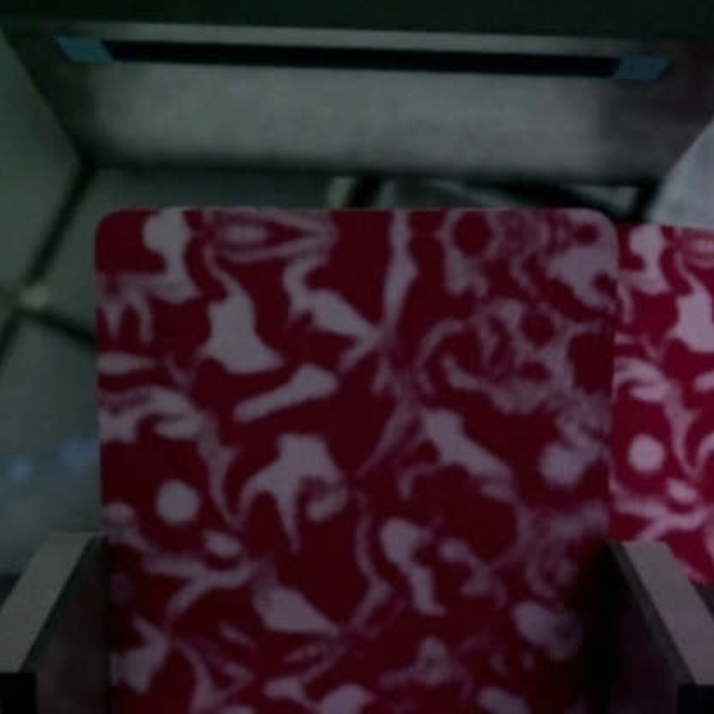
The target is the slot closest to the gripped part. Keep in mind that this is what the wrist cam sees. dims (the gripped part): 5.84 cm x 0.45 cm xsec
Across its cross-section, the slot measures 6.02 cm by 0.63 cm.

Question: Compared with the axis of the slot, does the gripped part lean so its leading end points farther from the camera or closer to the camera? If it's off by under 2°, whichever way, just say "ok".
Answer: Closer
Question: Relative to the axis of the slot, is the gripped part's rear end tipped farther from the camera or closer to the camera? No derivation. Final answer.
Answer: Farther
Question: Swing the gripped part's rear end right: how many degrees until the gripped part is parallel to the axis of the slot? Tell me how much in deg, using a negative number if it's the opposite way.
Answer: -2
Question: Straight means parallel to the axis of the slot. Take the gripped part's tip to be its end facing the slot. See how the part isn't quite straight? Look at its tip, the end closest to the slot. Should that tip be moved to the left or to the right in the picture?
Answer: Right
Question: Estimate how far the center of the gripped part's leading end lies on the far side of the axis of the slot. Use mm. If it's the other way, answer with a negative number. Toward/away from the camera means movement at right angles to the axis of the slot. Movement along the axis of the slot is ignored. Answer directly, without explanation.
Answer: -2.1
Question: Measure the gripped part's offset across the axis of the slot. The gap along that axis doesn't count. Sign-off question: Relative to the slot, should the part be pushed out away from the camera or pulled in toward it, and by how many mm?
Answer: Out away from the camera, 2.1 mm
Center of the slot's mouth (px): (360, 59)
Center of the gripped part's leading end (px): (356, 206)
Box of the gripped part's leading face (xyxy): [101, 203, 607, 210]
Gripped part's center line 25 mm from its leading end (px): (354, 424)
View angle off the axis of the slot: 68°
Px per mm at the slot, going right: 8.6
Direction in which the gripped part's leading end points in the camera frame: [0.00, -0.99, -0.15]
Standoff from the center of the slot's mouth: 18.5 mm
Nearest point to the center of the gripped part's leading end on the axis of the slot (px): (354, 211)
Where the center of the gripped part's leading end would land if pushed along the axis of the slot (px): (362, 52)
